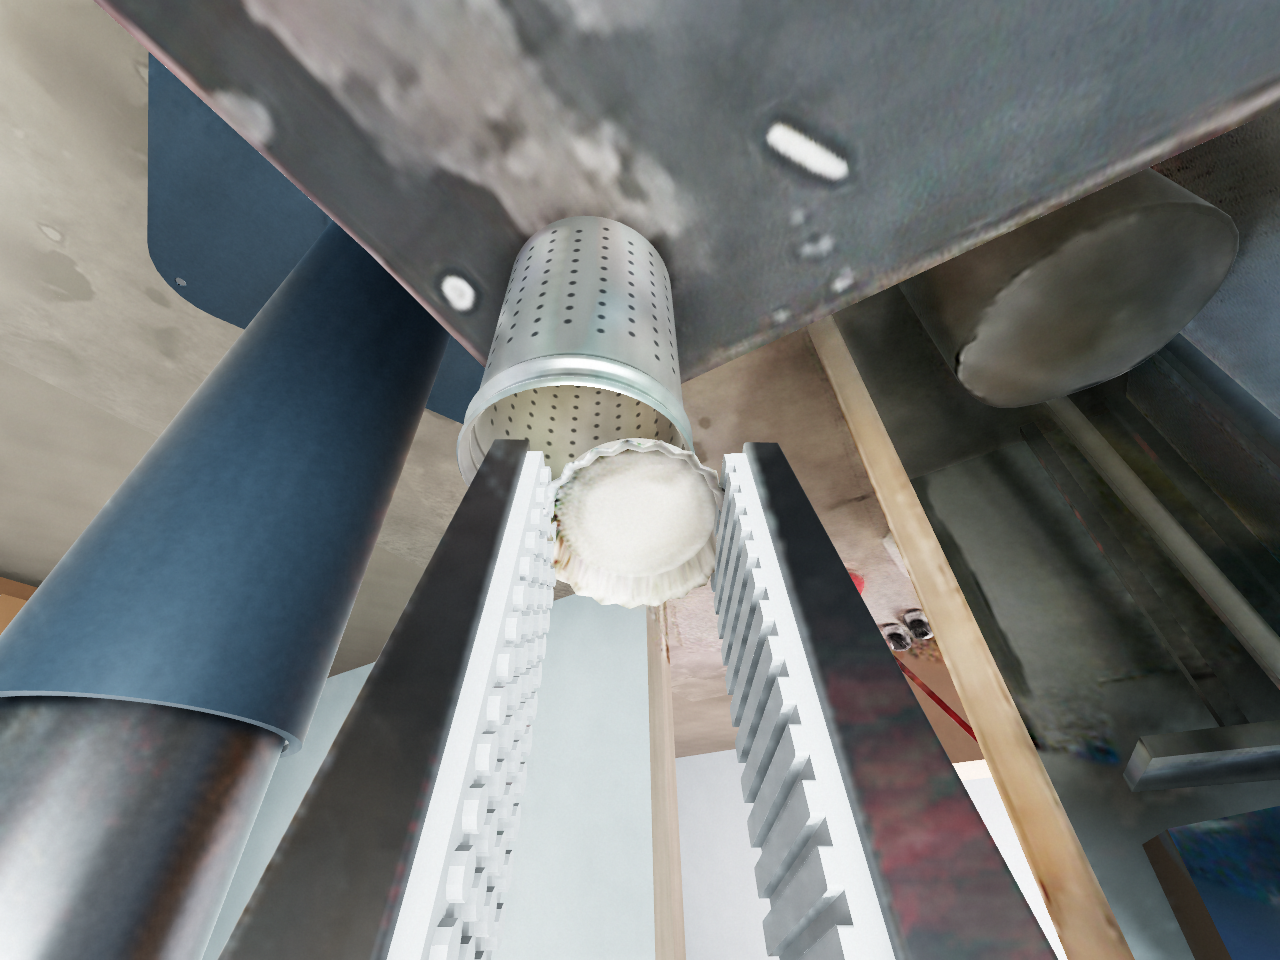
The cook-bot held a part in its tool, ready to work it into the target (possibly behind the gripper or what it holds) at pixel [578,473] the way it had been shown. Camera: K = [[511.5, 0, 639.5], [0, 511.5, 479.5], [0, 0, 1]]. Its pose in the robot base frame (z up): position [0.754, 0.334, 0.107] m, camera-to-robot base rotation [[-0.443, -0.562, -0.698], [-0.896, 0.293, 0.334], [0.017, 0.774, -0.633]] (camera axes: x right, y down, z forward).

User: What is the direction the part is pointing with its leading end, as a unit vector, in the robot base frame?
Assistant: [-0.30, 0.15, -0.94]
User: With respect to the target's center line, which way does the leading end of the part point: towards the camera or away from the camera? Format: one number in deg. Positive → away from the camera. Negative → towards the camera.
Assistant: +20
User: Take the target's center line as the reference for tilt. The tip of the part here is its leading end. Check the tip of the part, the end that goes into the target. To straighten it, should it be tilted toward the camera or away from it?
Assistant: Toward the camera
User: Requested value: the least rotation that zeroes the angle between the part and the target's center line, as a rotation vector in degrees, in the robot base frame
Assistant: [-9, -18, 0]
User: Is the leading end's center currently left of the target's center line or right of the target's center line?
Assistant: Right
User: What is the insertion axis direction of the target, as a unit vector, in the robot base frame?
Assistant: [0.00, 0.00, -1.00]
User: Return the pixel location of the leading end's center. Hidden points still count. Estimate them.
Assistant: (635,510)
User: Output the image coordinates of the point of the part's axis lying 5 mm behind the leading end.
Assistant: (635,529)
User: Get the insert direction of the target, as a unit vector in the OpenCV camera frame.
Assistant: [-0.02, -0.77, 0.63]
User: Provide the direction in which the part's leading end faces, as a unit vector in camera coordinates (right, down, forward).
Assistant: [-0.02, -0.52, 0.86]
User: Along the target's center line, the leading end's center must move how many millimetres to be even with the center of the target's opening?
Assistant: 7.4 mm
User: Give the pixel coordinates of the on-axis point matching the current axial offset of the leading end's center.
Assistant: (575,510)
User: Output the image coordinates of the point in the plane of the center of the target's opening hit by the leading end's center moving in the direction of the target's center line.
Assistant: (634,472)
